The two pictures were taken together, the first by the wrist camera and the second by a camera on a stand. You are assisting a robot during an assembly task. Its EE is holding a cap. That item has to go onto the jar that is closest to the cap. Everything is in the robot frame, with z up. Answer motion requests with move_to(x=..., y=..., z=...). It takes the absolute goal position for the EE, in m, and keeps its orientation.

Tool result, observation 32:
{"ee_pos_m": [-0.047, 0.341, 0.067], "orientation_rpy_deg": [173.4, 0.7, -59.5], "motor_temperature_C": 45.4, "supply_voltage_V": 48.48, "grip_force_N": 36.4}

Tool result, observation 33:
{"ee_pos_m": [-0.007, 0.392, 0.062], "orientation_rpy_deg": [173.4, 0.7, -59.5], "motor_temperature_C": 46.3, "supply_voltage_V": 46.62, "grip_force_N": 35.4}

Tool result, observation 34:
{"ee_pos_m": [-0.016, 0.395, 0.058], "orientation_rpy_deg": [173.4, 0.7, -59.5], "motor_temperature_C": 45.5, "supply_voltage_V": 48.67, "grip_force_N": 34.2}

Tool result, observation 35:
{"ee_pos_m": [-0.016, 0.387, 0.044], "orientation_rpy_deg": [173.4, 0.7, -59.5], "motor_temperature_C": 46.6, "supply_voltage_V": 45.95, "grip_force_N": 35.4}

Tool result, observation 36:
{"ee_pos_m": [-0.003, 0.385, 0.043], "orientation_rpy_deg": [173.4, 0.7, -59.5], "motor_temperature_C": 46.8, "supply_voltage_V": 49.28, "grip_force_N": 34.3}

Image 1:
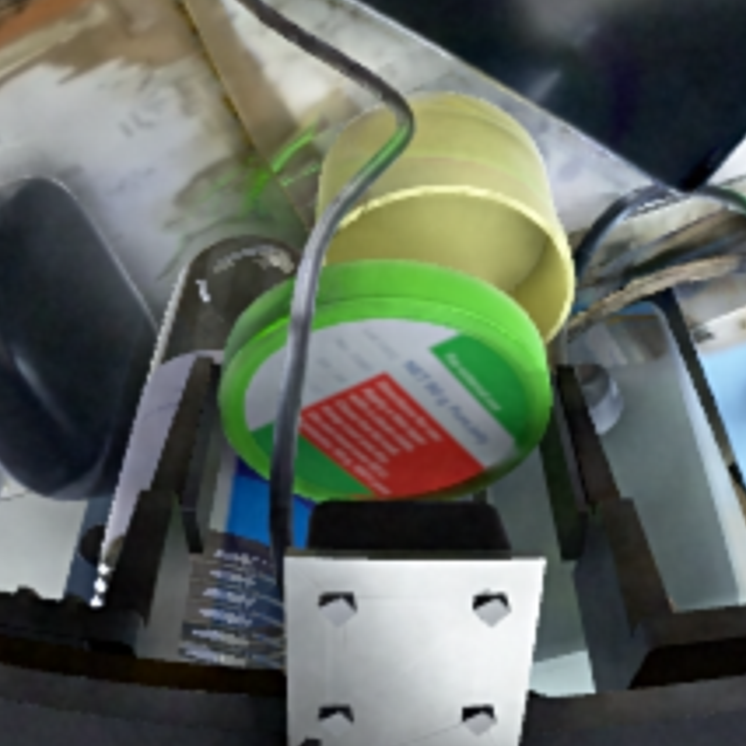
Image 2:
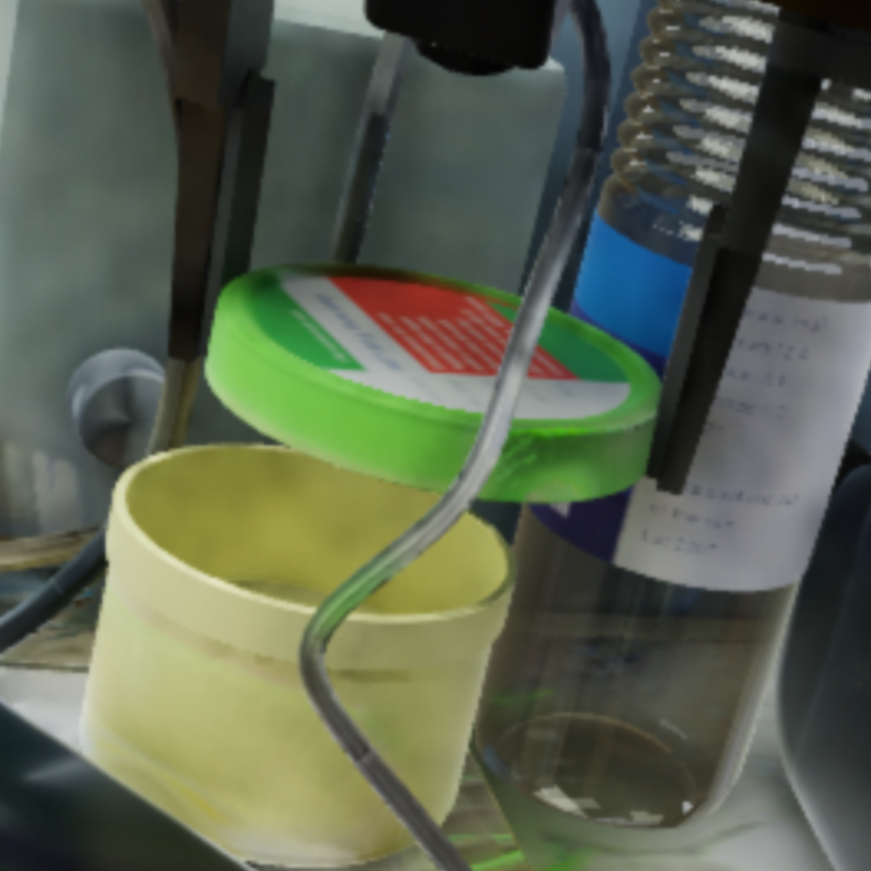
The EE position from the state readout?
[-0.003, 0.385, 0.043]
